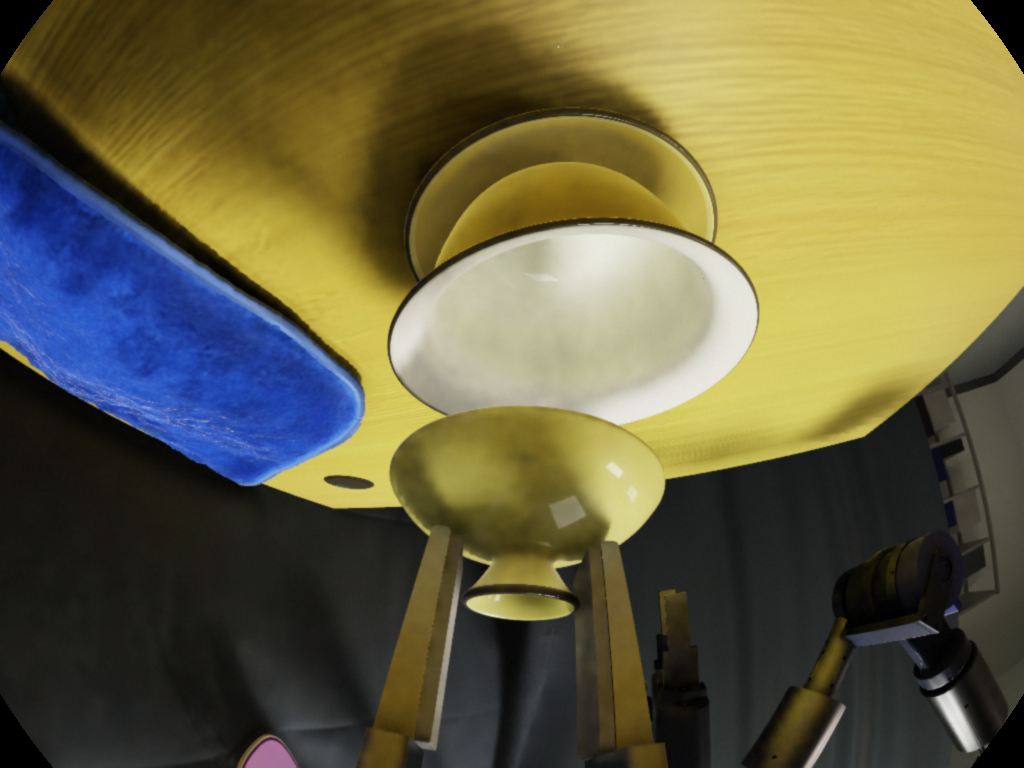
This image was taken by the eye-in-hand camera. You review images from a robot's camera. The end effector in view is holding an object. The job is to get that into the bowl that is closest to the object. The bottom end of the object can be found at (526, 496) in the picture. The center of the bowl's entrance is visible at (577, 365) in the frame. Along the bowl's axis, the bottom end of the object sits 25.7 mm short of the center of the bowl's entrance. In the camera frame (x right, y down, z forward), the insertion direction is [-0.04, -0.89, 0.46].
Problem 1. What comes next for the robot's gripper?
Swing the object's rear end 4° to the right and 18° away from the viewer, pivoting on its leading end. Shift the object 16.0 mm to the right and 24.5 mm toward the viewer. Then push it straight in.
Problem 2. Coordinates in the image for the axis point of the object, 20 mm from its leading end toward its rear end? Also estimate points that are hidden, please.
(522, 563)
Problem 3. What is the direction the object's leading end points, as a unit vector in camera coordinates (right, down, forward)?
[0.06, -0.70, 0.71]
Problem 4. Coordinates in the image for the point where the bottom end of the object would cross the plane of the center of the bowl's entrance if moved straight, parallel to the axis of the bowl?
(522, 411)
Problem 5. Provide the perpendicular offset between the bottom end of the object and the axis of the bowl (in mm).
29.2
